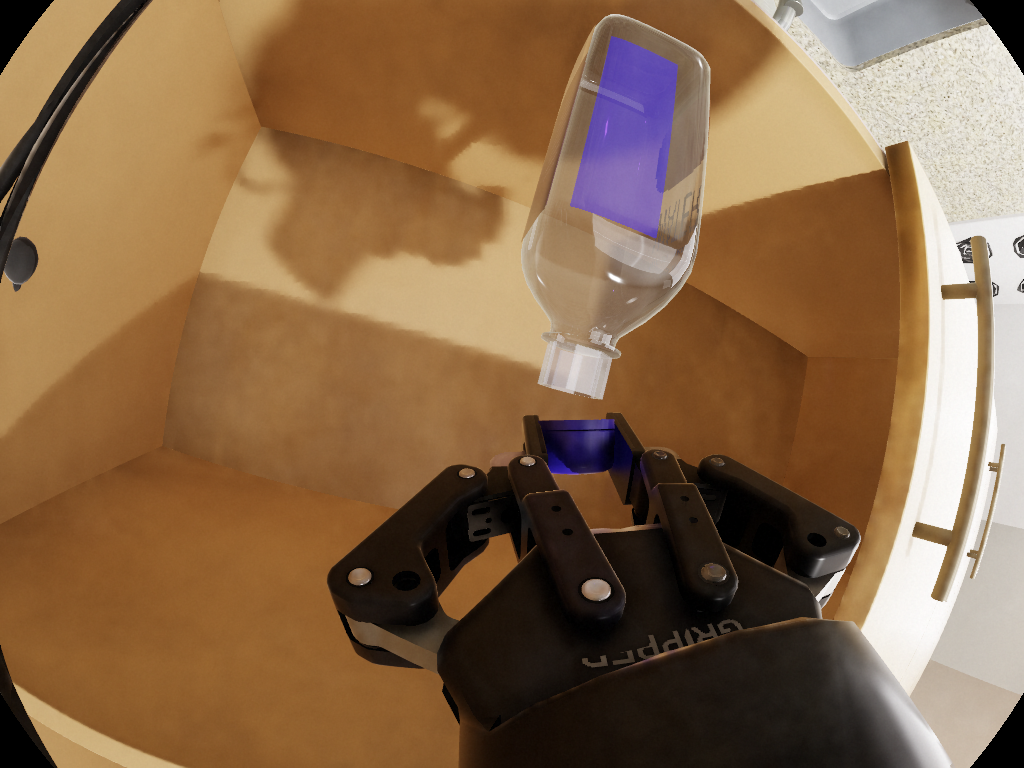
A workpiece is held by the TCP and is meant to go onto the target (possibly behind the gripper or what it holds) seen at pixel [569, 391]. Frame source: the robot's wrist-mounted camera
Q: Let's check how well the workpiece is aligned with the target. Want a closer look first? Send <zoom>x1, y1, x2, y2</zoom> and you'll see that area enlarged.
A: <zoom>510, 340, 640, 470</zoom>
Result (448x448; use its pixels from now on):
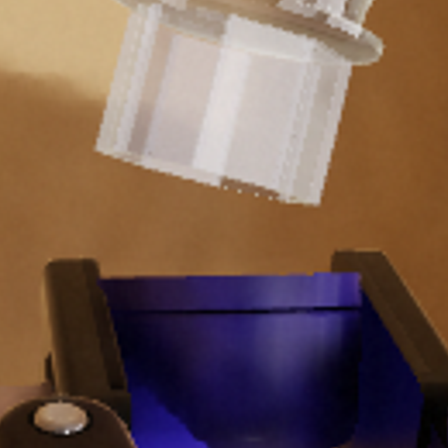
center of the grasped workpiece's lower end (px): (225, 276)
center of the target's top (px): (205, 177)
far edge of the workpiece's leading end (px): (224, 276)
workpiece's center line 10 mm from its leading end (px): (226, 363)
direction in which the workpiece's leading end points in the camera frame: [-0.01, -1.00, 0.09]
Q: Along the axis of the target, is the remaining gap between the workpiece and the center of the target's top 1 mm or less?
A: no
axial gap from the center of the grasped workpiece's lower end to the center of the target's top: 10.1 mm
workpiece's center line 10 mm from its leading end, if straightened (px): (203, 360)
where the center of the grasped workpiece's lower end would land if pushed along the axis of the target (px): (247, 190)
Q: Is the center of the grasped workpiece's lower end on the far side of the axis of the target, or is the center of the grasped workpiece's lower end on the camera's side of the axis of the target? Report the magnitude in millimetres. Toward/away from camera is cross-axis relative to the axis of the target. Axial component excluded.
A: Unclear from this view: somewhere between 2.0 mm to the camera's side and 25.0 mm to the far side. A closer look or another angle would help.
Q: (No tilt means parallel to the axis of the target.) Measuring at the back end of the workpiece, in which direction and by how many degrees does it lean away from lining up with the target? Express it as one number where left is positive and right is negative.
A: -15°
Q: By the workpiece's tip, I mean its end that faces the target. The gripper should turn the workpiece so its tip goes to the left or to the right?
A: So the tip goes to the right.
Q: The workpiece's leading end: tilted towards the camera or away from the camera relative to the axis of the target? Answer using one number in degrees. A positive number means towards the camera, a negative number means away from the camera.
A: -1
